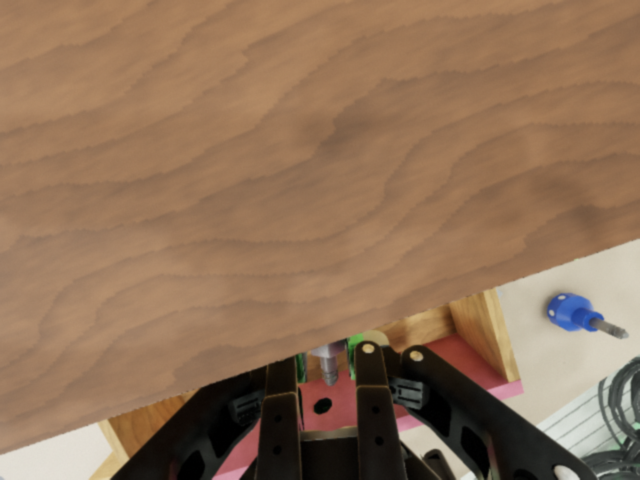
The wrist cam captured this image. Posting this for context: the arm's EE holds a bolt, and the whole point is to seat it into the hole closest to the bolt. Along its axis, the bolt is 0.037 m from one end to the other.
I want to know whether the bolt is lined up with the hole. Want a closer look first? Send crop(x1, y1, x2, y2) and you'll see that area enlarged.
crop(260, 320, 380, 440)
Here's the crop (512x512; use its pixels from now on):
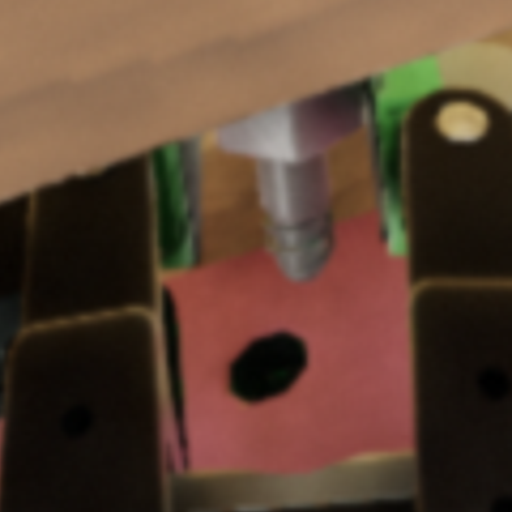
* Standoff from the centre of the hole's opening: 9.0 mm
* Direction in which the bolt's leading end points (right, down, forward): [0.11, 0.98, 0.16]
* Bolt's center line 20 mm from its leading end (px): [289, 138]
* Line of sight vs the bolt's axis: 52°
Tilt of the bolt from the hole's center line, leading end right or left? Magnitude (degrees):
Left, 14°
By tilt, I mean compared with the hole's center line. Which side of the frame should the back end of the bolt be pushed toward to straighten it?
Left
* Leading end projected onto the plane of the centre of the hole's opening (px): [325, 324]
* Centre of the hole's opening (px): [265, 361]
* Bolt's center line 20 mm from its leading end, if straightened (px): [254, 146]
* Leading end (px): [304, 270]
